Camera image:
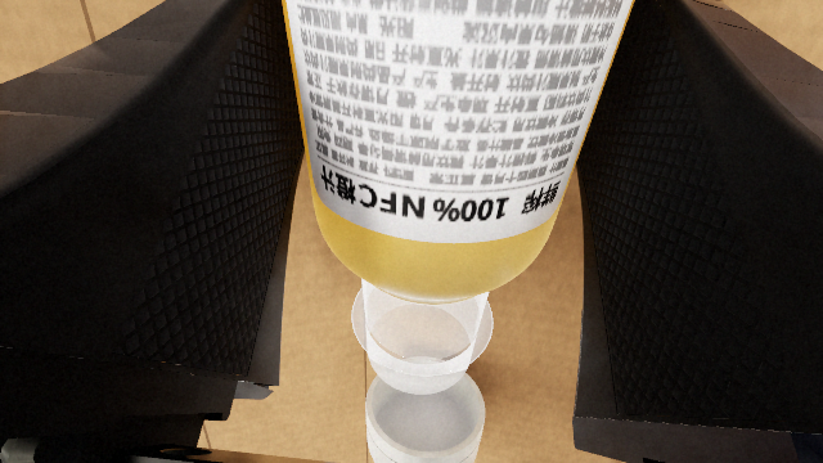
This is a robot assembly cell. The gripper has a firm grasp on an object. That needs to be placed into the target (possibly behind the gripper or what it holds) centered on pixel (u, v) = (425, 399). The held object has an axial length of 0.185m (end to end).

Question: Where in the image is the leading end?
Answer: (419, 343)

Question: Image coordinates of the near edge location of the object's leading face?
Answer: (414, 394)

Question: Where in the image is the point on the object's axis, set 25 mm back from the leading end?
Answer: (424, 291)

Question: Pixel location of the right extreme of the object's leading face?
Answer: (471, 349)

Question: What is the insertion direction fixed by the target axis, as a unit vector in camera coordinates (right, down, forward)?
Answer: [-0.05, 0.92, 0.39]

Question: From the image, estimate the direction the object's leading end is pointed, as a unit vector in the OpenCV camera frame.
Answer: [-0.04, 0.80, 0.60]

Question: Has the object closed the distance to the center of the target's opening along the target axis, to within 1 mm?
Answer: No

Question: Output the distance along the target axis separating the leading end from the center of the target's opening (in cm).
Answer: 1.8

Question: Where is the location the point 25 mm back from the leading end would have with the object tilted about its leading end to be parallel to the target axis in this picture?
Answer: (424, 278)

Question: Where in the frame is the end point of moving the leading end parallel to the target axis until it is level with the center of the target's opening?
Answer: (416, 384)

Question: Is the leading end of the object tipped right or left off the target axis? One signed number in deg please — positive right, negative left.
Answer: -0.9

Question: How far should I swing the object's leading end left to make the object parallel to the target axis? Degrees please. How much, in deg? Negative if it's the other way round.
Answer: -0.9

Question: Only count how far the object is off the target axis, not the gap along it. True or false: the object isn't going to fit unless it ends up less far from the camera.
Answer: True

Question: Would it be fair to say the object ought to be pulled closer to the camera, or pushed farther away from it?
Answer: pulled

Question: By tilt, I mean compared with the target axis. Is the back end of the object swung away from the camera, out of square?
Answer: No

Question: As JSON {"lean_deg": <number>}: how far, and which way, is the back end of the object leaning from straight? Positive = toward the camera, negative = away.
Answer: {"lean_deg": 13.9}
